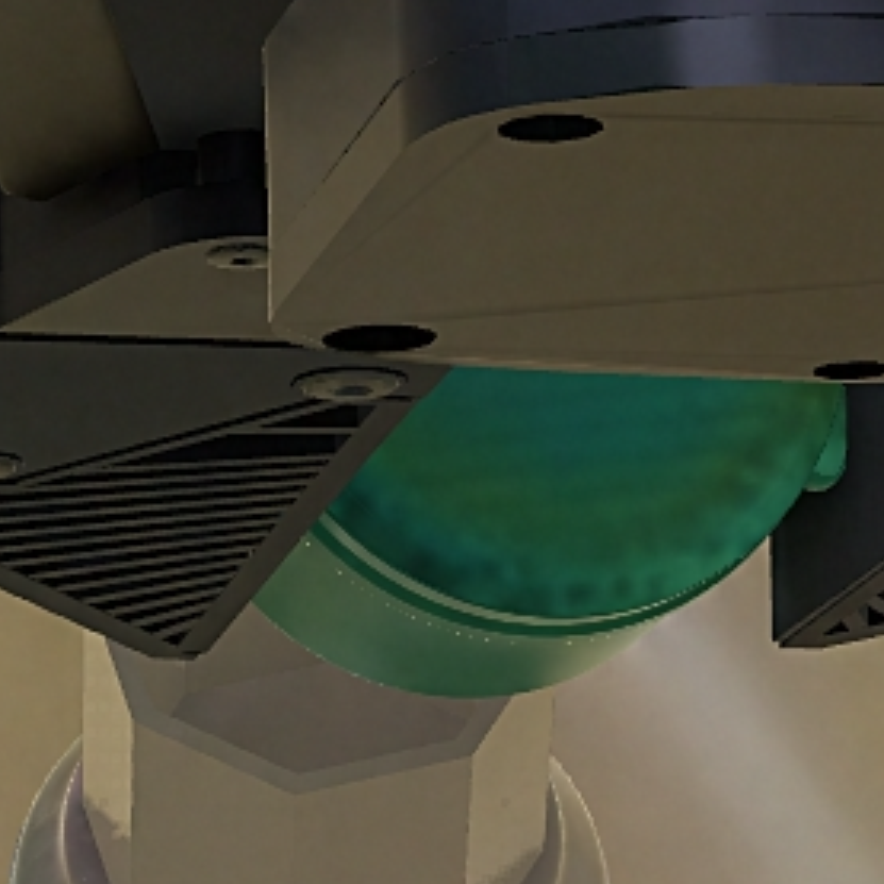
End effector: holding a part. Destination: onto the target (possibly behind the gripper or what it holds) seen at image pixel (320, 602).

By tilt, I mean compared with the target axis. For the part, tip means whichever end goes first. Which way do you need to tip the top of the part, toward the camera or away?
away
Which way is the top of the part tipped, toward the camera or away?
toward
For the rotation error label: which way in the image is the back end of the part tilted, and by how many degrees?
Right, 11°
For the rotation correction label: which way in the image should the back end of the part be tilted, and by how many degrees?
Left, 11°
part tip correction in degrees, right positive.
11
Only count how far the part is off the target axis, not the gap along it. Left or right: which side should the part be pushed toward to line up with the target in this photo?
left
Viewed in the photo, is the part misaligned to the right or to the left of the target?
Right
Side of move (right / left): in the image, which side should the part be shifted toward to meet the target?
Left
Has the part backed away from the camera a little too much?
Yes
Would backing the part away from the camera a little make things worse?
Yes
